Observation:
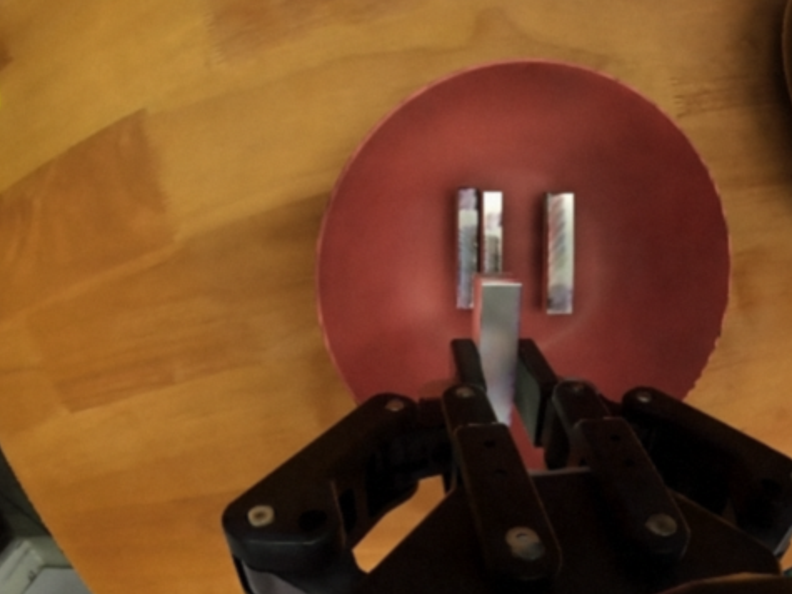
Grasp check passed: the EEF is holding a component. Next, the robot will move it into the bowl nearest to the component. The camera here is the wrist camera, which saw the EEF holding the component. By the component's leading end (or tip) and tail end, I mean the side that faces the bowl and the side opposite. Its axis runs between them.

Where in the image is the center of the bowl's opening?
[545, 290]
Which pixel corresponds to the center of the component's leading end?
[488, 353]
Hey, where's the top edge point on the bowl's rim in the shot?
[554, 63]
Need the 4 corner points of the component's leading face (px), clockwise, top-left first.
[473, 271], [511, 272], [500, 424], [467, 425]
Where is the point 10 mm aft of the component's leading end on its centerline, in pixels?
[494, 363]
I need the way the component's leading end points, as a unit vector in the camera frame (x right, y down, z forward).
[0.03, -0.38, 0.93]
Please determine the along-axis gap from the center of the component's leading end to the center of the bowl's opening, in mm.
12
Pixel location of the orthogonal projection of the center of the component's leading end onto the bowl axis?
[554, 298]
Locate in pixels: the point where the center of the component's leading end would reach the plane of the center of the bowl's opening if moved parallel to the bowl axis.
[484, 342]
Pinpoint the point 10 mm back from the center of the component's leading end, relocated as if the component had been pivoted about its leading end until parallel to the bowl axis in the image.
[493, 363]
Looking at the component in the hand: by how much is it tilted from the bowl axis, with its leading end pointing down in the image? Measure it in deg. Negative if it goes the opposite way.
0
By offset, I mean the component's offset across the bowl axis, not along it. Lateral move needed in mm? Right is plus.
22 mm
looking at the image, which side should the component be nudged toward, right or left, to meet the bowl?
right
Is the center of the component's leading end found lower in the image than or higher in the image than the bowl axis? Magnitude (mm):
21 mm lower
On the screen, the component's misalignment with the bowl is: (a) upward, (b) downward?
(b) downward
